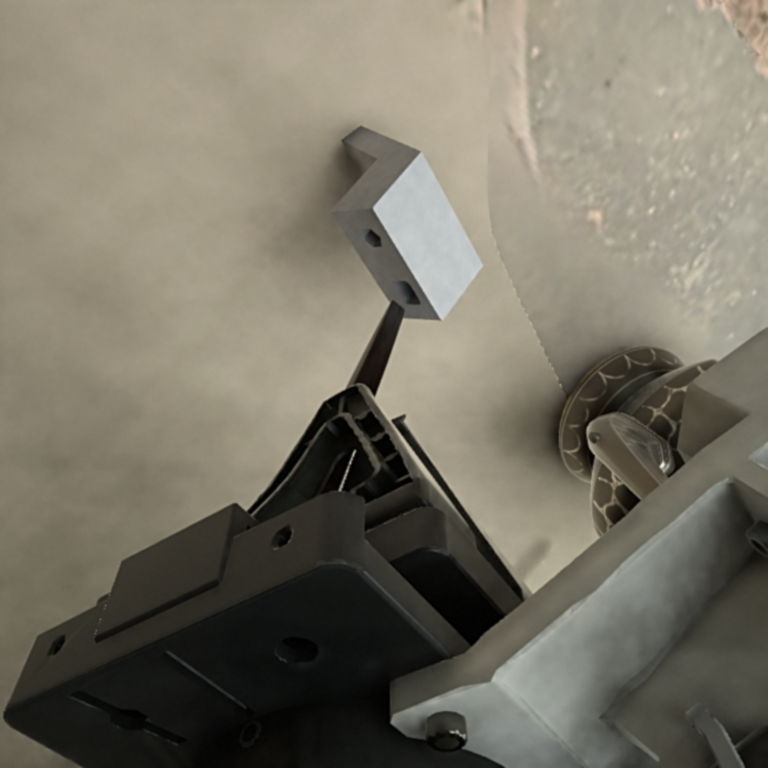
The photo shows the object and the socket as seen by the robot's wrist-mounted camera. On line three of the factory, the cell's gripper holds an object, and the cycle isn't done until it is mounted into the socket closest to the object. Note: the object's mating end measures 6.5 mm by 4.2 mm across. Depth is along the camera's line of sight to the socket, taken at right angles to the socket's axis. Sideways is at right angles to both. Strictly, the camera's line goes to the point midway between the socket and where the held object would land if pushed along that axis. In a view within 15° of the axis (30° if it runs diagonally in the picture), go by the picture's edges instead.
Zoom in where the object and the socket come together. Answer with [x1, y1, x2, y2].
[300, 250, 440, 390]
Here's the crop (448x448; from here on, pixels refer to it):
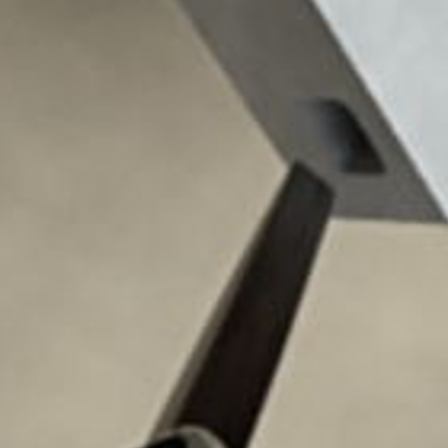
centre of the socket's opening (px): (340, 137)
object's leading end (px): (315, 176)
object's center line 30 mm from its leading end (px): (216, 404)
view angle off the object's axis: 48.1 degrees
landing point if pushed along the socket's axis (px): (335, 151)
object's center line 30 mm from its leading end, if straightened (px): (141, 399)
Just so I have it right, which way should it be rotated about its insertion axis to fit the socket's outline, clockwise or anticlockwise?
Clockwise
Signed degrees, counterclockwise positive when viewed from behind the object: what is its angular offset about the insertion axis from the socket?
+20.7
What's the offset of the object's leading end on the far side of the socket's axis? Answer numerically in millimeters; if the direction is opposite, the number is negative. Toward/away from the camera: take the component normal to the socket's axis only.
2.8
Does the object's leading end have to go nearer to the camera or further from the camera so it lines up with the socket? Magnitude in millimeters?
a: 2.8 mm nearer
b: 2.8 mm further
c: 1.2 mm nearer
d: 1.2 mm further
a
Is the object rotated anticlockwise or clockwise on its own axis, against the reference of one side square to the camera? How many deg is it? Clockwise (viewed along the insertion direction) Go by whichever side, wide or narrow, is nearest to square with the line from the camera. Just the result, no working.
clockwise, 22.4 degrees
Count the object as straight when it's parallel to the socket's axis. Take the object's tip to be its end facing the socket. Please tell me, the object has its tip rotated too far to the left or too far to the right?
Too far to the left.
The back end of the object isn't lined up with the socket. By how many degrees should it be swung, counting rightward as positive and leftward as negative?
-10.8°
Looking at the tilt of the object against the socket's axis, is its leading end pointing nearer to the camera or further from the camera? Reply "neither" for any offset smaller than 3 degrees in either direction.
further
